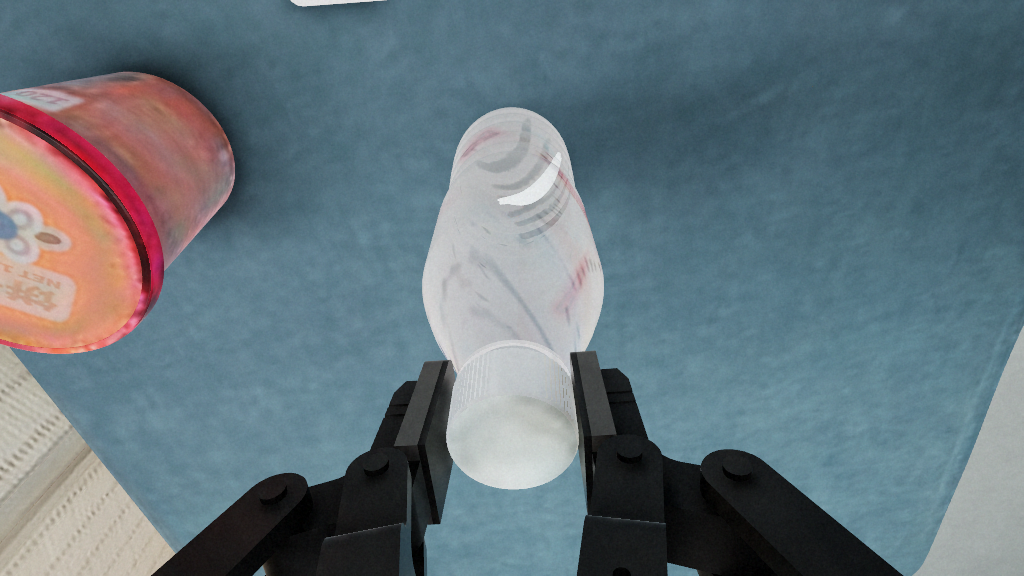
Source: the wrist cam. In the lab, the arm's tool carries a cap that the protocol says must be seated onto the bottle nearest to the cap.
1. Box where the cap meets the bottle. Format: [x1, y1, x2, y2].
[400, 280, 640, 520]
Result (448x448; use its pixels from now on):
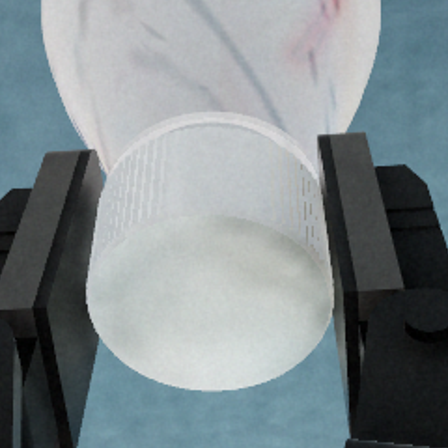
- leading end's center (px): (212,218)
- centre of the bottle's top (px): (212,207)
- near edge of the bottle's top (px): (211,119)
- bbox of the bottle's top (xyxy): [103, 120, 322, 286]
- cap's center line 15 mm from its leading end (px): (210,294)
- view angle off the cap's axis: 41°
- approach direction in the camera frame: [0.00, -0.52, 0.85]
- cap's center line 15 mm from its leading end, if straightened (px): (212,297)
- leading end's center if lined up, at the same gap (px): (212,217)
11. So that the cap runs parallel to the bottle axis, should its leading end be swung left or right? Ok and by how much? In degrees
left, 1°
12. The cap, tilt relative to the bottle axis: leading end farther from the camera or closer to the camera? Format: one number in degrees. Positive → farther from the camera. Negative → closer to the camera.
2
